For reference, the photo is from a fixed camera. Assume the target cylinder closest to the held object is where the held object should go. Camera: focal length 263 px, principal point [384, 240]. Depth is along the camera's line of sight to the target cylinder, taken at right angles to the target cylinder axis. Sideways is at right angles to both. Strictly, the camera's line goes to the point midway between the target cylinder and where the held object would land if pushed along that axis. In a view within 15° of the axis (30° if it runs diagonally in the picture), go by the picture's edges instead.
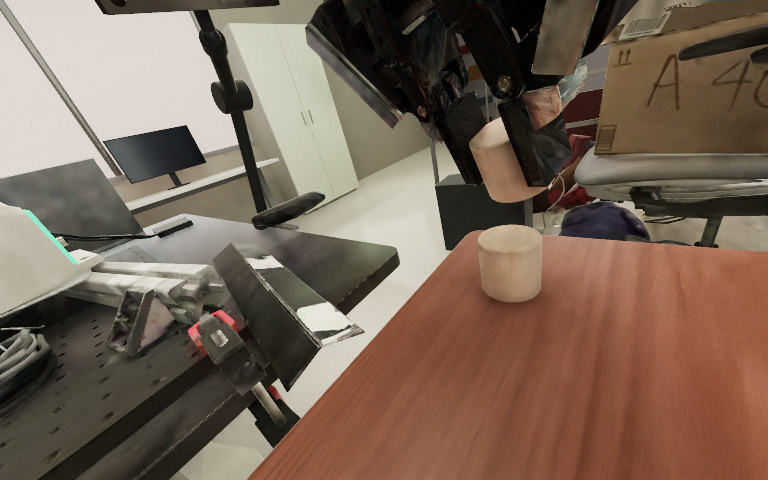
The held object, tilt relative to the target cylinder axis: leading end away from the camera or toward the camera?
Away
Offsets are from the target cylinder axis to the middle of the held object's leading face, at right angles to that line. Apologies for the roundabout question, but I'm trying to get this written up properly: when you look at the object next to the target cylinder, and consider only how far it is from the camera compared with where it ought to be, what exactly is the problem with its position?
It's too far from the camera
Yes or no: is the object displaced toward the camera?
No
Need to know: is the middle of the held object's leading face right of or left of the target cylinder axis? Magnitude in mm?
Right, 7 mm
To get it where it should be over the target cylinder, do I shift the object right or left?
left
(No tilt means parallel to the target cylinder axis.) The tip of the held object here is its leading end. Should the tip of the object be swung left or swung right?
It should be swung left.
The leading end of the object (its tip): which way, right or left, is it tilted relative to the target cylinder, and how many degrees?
Right, 14°
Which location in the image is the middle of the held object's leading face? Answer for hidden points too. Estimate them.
[520, 183]
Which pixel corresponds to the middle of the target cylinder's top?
[508, 237]
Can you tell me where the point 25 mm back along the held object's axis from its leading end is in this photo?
[504, 137]
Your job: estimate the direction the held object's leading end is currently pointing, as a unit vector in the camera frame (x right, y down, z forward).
[0.54, 0.69, 0.48]
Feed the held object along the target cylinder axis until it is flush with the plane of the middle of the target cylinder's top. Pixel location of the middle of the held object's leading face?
[522, 226]
